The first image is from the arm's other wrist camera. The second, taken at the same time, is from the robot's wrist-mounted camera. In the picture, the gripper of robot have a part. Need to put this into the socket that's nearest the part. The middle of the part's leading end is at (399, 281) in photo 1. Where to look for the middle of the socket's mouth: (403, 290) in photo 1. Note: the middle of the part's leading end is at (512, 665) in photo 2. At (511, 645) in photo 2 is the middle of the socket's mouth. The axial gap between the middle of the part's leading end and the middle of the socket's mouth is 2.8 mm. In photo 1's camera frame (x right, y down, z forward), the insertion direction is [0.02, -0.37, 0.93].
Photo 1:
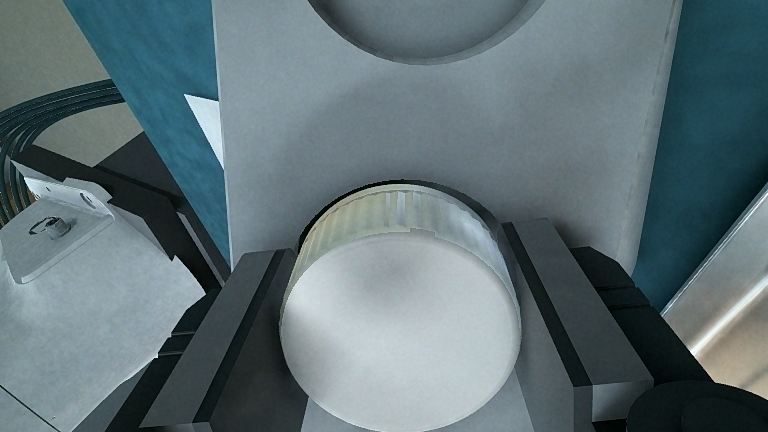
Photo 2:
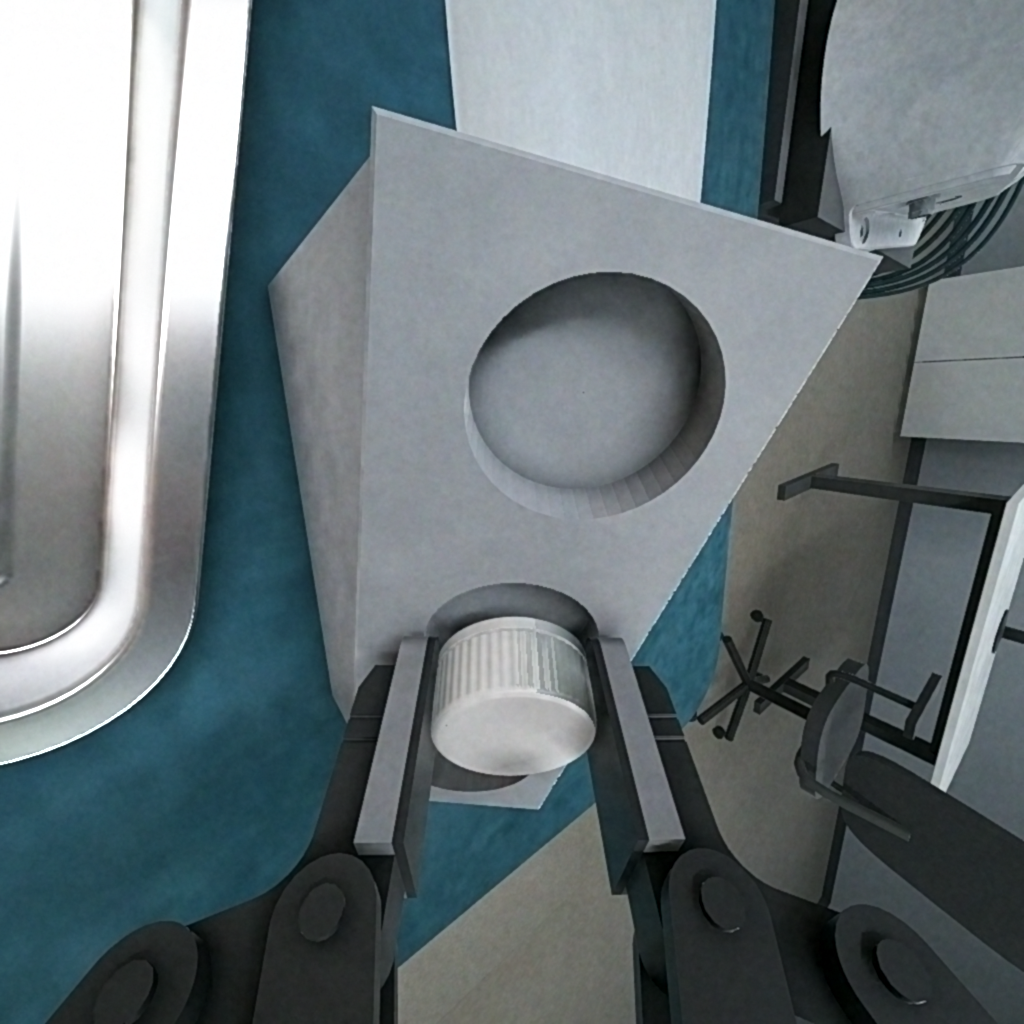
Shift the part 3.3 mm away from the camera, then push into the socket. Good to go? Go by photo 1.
Yes. It's already straight, so go ahead.
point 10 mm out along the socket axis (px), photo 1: (404, 324)
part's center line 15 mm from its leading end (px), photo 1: (399, 336)
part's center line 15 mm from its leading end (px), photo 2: (513, 733)
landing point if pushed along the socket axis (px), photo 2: (511, 654)
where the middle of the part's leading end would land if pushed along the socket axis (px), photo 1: (399, 273)
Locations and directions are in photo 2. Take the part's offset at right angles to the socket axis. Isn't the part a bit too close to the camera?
No
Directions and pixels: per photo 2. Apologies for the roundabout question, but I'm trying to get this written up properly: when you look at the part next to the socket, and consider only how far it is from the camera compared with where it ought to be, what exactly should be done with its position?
Move it closer to the camera
